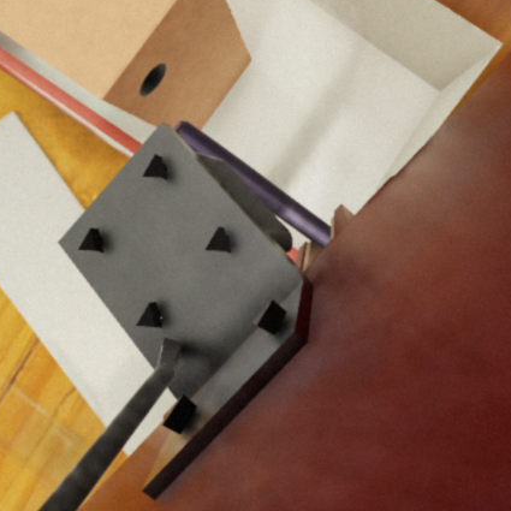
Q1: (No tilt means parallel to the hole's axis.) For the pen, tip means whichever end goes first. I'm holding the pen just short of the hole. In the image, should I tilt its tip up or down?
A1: Down

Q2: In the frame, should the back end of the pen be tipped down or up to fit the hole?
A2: up

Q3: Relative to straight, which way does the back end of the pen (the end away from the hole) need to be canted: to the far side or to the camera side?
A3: Camera side

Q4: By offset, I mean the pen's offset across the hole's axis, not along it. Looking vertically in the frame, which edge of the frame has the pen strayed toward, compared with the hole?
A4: The bottom edge

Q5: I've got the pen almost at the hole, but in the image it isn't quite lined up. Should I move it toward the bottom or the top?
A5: top
